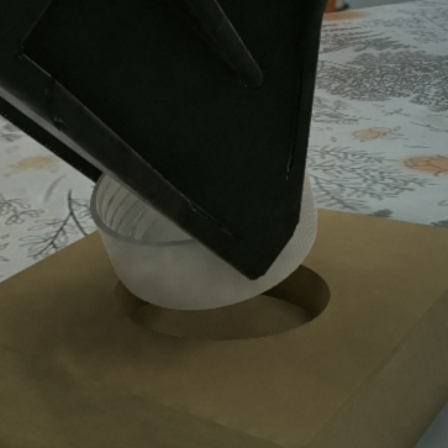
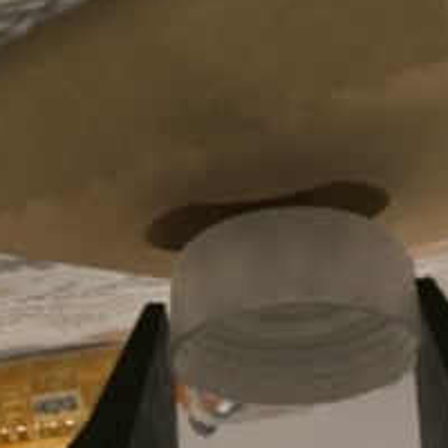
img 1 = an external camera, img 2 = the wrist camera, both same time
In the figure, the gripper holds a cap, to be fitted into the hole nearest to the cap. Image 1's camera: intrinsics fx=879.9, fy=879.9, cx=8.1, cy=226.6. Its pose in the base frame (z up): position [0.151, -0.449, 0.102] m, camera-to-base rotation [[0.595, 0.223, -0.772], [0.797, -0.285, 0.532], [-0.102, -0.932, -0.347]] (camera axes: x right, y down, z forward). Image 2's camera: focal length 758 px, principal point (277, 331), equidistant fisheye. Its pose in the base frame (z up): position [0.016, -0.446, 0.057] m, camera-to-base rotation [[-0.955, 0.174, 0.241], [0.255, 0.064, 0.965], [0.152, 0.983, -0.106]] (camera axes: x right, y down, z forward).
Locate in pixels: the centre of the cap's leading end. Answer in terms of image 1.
(213, 243)
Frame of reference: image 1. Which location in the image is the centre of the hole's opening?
(218, 290)
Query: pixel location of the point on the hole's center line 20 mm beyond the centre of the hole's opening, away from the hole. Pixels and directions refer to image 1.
(216, 193)
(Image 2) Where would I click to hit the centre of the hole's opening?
(267, 221)
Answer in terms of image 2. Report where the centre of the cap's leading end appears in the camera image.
(292, 271)
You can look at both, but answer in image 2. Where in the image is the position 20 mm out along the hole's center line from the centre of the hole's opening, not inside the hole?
(286, 340)
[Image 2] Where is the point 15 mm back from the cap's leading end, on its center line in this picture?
(297, 354)
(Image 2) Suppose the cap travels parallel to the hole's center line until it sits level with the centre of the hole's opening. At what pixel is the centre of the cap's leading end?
(284, 220)
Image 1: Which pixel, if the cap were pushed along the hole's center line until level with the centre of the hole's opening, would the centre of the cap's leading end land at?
(214, 283)
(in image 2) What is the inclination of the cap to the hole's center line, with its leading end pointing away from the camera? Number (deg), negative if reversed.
19.7
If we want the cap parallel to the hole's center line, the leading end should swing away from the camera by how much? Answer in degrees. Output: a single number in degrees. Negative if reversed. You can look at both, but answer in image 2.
-19.7
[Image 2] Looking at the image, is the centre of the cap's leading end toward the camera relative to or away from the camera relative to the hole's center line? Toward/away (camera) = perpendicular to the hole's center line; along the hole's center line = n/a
Away
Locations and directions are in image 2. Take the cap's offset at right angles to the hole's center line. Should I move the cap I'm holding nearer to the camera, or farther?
I should move it nearer.
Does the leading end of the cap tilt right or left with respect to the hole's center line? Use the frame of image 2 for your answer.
Right
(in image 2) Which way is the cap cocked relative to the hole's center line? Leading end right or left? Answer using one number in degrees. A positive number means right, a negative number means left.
5.4
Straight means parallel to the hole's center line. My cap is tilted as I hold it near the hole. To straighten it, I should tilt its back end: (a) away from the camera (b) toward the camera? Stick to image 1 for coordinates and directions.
a
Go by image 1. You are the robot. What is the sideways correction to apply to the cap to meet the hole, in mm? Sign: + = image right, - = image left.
+0.7 mm
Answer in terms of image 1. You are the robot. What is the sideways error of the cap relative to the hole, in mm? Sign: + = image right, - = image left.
-0.7 mm
